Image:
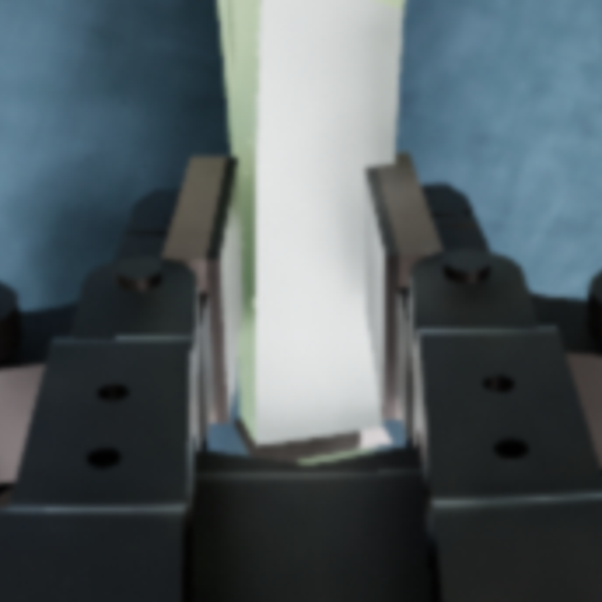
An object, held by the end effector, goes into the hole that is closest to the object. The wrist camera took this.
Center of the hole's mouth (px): (311, 431)
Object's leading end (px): (310, 423)
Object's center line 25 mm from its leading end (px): (313, 273)
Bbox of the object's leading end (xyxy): [240, 400, 382, 447]
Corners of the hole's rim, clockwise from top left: (231, 419), (364, 397), (392, 442), (253, 468)
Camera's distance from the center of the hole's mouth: 17.4 cm
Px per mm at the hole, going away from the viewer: 4.0
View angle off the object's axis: 59°
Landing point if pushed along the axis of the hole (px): (309, 441)
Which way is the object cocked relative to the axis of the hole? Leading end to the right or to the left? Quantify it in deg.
1° right
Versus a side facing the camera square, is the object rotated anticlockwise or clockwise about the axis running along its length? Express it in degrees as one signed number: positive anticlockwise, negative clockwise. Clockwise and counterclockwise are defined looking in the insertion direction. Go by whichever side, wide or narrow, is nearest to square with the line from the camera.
16
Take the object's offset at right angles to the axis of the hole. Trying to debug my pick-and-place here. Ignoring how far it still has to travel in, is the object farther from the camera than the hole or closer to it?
Closer
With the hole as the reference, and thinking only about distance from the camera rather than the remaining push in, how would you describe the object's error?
Closer to the camera than the target
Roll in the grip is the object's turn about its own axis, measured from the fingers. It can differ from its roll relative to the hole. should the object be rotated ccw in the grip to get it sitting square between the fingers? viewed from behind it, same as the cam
no
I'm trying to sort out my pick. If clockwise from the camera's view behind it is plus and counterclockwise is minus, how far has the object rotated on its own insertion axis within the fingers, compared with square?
-15°
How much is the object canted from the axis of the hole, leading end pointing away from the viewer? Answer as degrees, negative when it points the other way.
-7
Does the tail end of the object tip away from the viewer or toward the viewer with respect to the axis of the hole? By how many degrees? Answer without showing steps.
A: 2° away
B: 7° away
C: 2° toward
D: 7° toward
B
